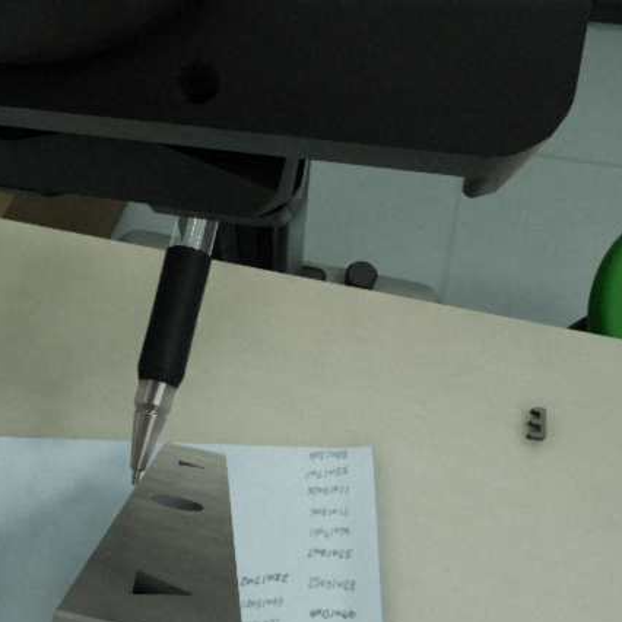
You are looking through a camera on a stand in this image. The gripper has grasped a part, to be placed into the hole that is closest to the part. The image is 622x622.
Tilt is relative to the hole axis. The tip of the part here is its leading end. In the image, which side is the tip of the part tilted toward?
Left
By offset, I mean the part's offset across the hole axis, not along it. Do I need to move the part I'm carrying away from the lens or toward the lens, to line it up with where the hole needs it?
I need to move it toward the lens.
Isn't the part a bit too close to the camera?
No
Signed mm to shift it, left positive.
-10 mm
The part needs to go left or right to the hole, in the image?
Right
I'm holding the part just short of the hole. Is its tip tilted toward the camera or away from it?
Toward the camera.
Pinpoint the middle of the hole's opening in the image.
(177, 502)
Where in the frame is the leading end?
(133, 484)
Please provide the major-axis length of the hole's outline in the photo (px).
55
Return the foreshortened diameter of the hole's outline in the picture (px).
12
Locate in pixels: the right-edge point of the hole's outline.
(203, 508)
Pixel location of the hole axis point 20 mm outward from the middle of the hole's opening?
(196, 408)
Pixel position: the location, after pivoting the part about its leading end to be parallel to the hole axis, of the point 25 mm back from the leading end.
(157, 368)
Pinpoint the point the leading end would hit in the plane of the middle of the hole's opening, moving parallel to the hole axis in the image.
(132, 491)
